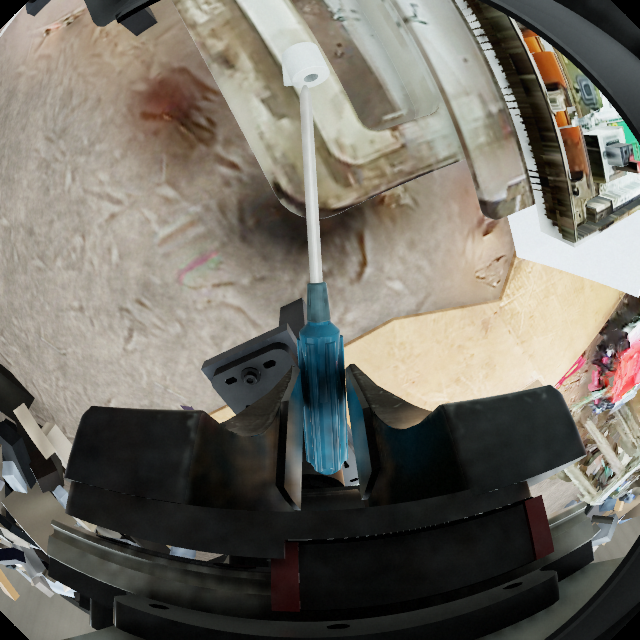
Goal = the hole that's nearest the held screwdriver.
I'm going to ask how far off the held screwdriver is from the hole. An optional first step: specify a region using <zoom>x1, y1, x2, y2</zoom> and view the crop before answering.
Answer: <zoom>260, 30, 360, 130</zoom>
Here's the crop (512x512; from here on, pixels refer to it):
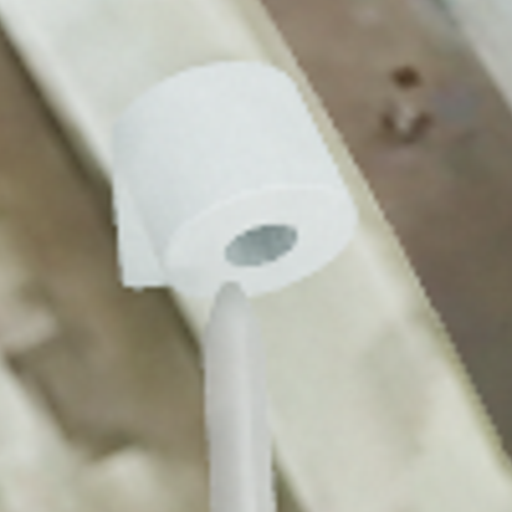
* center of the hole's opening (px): (261, 245)
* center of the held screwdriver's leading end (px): (229, 282)
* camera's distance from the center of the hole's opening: 15.5 cm
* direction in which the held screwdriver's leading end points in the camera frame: [-0.05, -0.97, -0.25]
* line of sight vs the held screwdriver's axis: 59°
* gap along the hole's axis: 3 mm
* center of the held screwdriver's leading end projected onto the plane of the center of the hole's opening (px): (219, 257)
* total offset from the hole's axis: 4 mm
